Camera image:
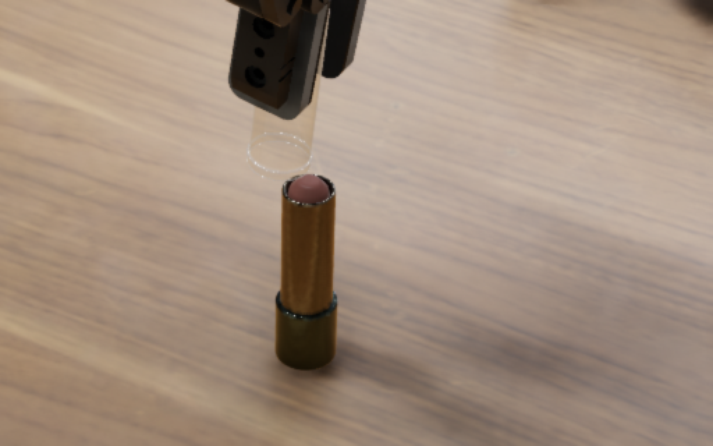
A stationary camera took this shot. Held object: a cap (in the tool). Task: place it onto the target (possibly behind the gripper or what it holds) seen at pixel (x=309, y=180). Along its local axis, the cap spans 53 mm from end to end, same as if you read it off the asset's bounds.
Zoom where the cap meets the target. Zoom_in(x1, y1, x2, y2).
zoom_in(210, 60, 360, 210)
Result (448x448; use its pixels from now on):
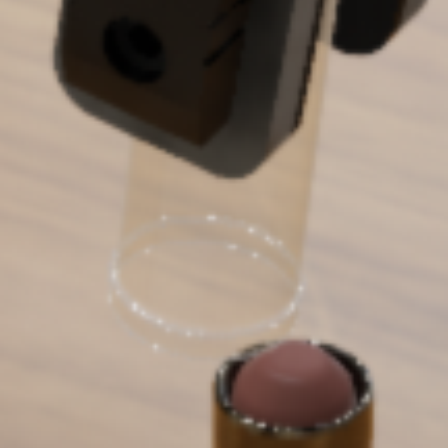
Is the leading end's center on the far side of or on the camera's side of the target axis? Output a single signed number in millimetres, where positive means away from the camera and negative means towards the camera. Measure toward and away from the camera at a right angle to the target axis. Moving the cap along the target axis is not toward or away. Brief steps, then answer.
Leading end at [204, 301], target at [294, 357]
Gap along the axis ≈ 3.0 mm
Pushed straight on, it lands at [204, 327]
Its miss has a component of 28.5 px away from the camera
Scale that way ≈ 6.31 px/mm
Offset = 28.5 / 6.31 = 4.5 mm
Answer: 4.5
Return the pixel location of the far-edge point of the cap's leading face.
[206, 242]
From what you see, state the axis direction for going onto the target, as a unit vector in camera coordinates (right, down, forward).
[-0.03, 0.80, 0.60]
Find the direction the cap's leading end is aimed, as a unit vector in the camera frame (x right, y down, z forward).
[-0.11, 0.77, 0.63]
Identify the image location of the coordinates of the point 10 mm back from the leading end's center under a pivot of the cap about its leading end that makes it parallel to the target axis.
[205, 213]
